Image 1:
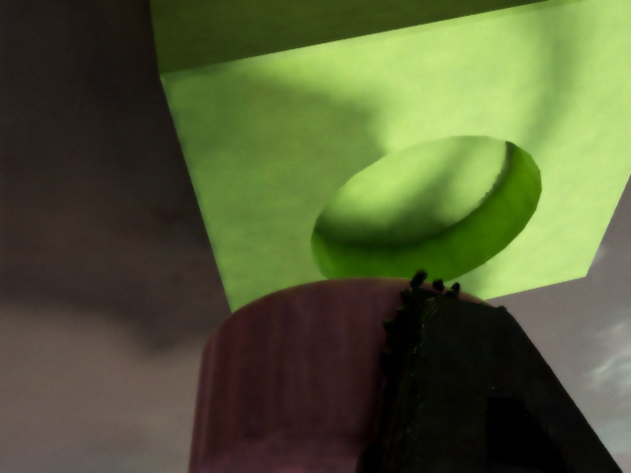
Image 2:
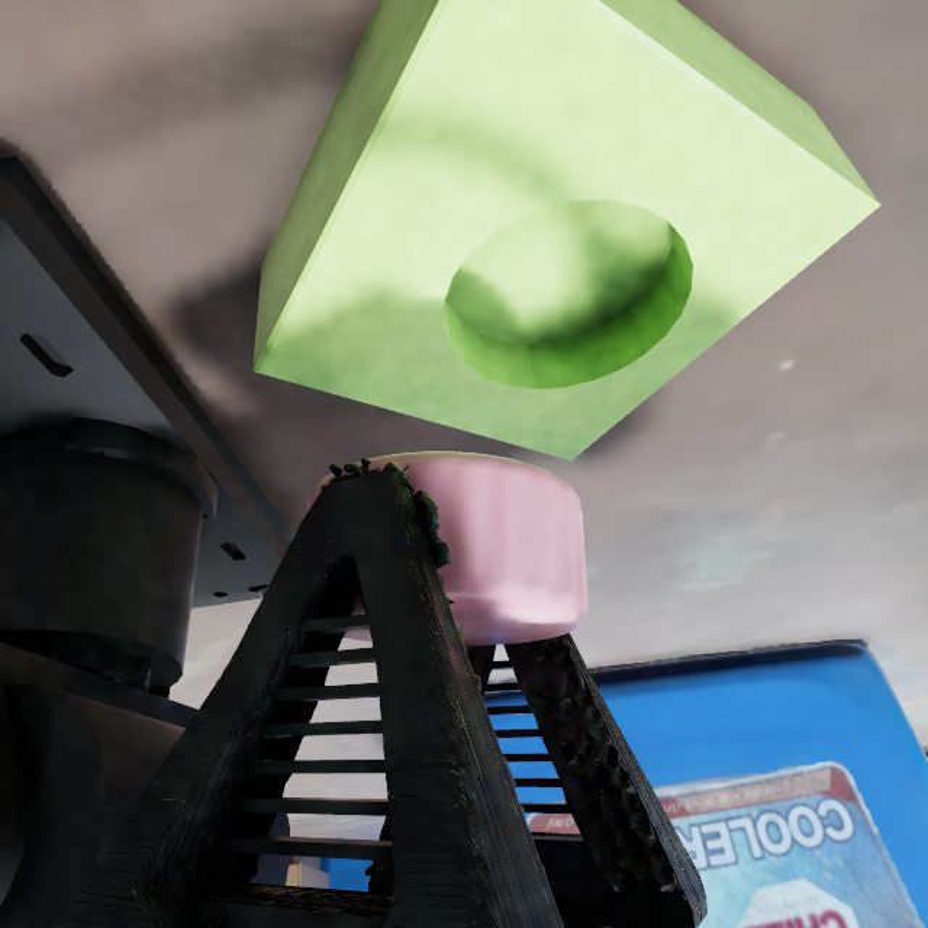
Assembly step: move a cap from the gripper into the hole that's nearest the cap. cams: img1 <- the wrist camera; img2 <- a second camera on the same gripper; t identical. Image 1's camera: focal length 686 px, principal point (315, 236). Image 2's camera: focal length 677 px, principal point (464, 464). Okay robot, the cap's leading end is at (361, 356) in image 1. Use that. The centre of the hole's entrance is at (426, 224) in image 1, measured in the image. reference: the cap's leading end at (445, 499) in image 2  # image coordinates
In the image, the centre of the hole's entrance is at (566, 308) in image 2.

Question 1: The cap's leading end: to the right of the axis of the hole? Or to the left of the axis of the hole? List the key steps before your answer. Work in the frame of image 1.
Leading end at (361, 356), hole at (426, 224)
Gap along the axis ≈ 39.1 mm
Pushed straight in, it lands at (311, 189)
Its miss has a component of 95.9 px left
Scale that way ≈ 4.62 px/mm
Offset = 95.9 / 4.62 = 20.8 mm
So: left
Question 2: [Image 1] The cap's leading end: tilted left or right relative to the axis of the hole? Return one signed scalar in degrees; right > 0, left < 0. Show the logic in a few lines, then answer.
Leading end at (361, 356)
10 mm back along its center line: (364, 412)
If it were straight, that would be at (377, 410)
The difference has a component of 13.4 px left
At about 6.19 px/mm, that's 13.4 / 6.19 = 2.2 mm
Its back end leans asin(2.2 / 10) = 13° that way, so its leading end points right
So: 13
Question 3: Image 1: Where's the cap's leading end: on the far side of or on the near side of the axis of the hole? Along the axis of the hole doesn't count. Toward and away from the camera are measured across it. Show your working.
Image 1: leading end at (361, 356), hole at (426, 224)
Image 2: leading end at (445, 499), hole at (566, 308)
Let g be the gap along the axis, d the offset away from image 1's camera, and s the offset to the right in image 1
s ≈ -20.7 mm
In image 1 it looks 16.4 mm out along the axis: 0.82 g + 0.57 d + 0.05 s = 16.4
In image 2 it looks -32.8 mm across the axis (right is positive): 0.8 d + 0.59 s = -32.8
Solving: g = 39.2 mm, d = -25.7 mm
So: near side
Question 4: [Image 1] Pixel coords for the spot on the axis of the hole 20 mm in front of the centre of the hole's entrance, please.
(456, 295)
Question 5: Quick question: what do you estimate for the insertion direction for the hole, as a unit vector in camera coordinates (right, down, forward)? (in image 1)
[-0.22, -0.76, 0.61]
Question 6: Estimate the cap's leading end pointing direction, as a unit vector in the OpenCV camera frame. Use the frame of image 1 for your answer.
[0.00, -0.80, 0.60]
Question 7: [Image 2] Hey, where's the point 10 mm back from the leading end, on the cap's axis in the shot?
(444, 547)
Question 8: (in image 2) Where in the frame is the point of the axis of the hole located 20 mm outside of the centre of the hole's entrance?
(585, 377)
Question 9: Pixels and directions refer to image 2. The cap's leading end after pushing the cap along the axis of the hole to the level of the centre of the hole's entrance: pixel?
(430, 355)
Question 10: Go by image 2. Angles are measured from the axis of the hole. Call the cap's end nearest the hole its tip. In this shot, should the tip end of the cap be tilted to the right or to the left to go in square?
It should be tilted to the left.
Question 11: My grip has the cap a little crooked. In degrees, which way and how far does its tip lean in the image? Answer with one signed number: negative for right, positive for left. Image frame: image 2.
-8°
